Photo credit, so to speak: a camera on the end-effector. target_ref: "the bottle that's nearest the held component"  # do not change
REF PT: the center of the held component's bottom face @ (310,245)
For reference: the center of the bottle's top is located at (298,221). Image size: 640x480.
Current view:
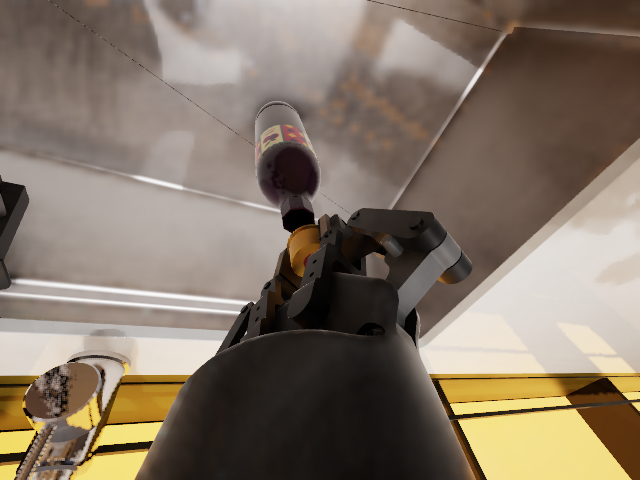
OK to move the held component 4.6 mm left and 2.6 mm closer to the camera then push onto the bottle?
Not yet. Tilt the held component's rear end 9 deg farther from the camera, pivoting on its leading end. Then make that move, and slide it straight on.
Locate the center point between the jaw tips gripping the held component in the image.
(312,246)
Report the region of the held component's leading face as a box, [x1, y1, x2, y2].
[286, 224, 333, 264]
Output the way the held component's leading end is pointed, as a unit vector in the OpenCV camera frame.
[-0.15, -0.52, 0.84]
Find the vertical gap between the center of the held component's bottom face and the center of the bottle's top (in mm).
26.4 mm
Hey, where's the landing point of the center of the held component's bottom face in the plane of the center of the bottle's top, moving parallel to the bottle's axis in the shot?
(305,222)
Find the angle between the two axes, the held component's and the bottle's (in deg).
9 deg
